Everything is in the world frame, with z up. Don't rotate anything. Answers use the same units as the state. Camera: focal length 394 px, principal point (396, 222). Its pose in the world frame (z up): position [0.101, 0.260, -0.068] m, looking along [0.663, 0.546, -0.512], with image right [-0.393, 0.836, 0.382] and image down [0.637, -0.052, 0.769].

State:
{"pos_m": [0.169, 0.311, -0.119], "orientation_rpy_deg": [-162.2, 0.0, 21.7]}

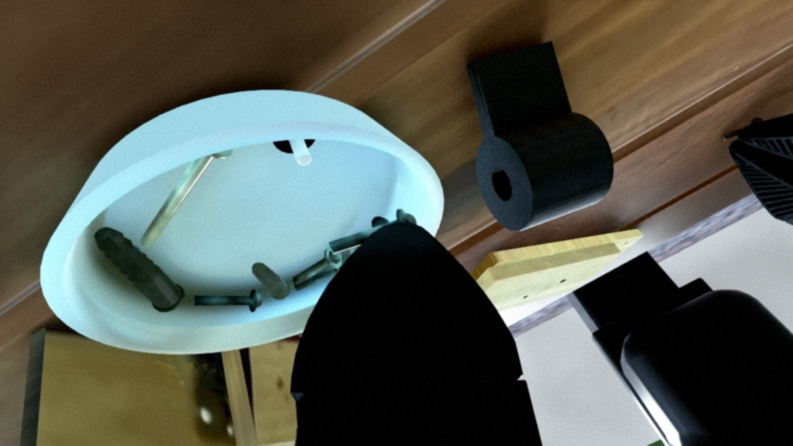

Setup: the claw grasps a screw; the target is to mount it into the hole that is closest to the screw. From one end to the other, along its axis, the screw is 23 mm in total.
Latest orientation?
[-162.2, 0.0, 21.7]
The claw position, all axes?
[0.169, 0.311, -0.119]
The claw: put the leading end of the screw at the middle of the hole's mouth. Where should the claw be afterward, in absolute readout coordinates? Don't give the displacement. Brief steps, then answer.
Now at [0.169, 0.311, -0.119]
Move by [-0.011, 0.024, -0.002]
x: 0.169 - 0.011 = 0.158
y: 0.311 + 0.024 = 0.335
z: -0.119 - 0.002 = -0.121
So: [0.158, 0.335, -0.121]
